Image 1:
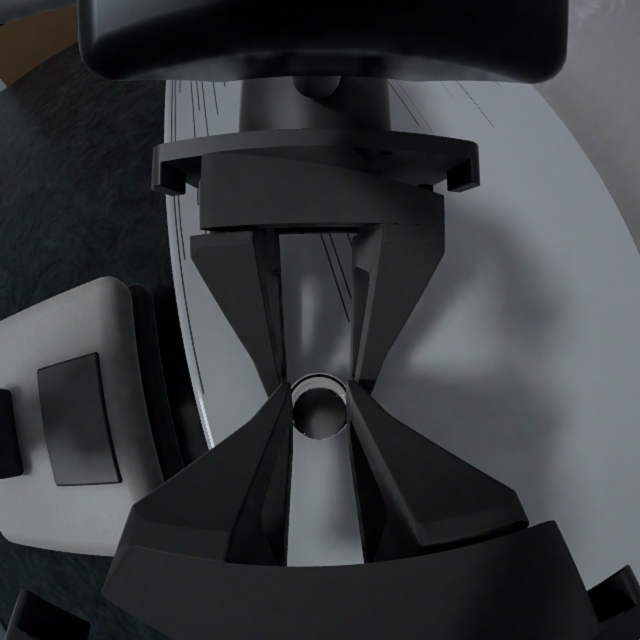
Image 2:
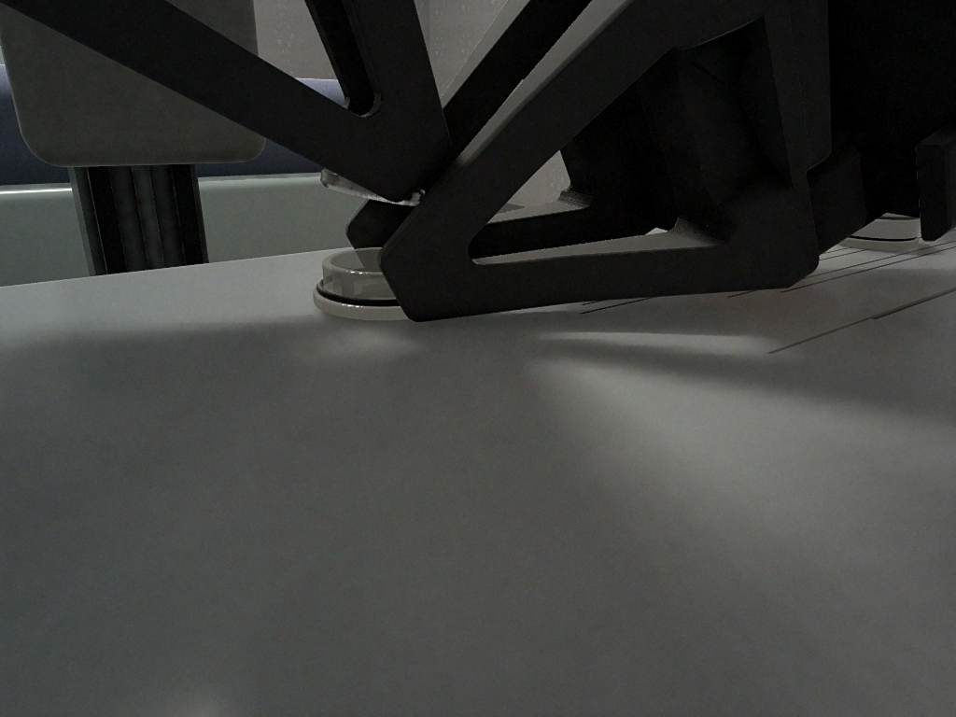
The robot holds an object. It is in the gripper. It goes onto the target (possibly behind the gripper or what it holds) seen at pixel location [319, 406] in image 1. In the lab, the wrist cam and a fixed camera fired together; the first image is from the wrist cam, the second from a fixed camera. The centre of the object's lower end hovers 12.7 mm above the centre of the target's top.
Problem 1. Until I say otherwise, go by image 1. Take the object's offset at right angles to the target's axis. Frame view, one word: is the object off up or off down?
down
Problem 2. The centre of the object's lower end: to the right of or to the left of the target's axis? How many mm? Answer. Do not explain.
0.0 mm
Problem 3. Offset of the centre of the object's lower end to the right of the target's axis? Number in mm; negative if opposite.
0.0
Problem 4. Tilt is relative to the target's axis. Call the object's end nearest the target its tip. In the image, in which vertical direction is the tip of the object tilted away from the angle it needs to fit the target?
Down
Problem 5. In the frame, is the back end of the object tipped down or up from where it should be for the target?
up
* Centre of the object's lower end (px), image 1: [319, 414]
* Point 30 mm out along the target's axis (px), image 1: [320, 410]
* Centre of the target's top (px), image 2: [385, 258]
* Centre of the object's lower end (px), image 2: [371, 195]
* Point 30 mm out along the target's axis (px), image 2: [380, 99]
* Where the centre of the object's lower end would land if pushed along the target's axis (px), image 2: [374, 259]
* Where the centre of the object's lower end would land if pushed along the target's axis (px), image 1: [319, 412]
